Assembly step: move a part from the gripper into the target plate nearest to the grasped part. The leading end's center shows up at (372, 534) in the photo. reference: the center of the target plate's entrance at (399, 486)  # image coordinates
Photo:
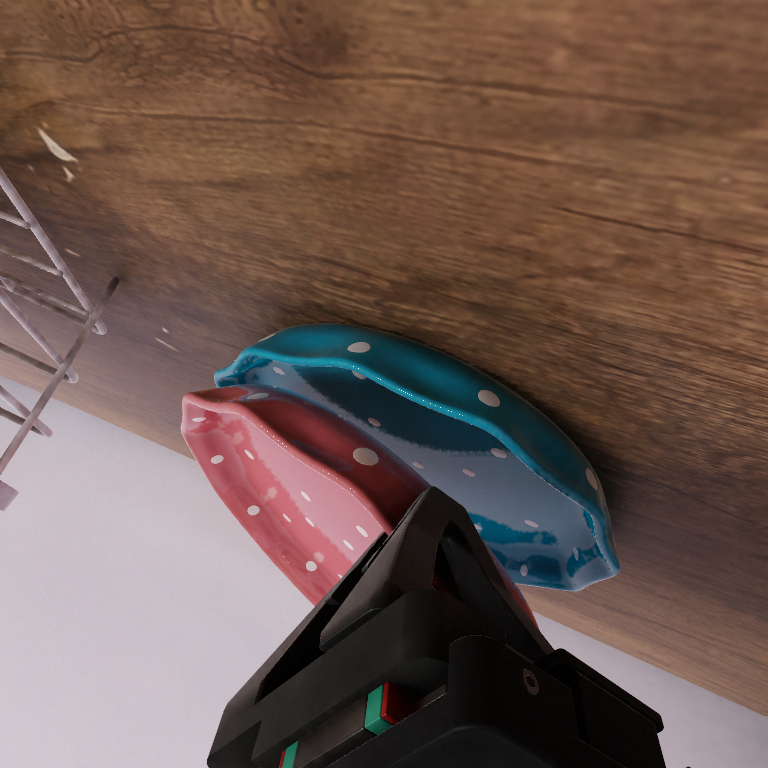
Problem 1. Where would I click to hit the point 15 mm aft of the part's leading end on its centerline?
(350, 559)
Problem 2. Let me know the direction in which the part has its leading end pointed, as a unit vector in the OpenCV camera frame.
[0.64, -0.61, 0.47]
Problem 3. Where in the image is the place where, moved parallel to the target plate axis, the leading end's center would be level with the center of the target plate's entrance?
(398, 484)
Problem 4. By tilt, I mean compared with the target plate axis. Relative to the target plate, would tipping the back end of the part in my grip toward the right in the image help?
Yes
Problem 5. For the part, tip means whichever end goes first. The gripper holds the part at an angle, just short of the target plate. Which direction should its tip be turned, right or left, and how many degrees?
Left, 14 degrees
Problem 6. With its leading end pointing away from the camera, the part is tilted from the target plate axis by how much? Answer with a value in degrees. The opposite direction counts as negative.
+5
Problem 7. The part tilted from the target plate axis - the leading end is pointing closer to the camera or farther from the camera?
farther
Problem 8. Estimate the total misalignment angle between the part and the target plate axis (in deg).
15
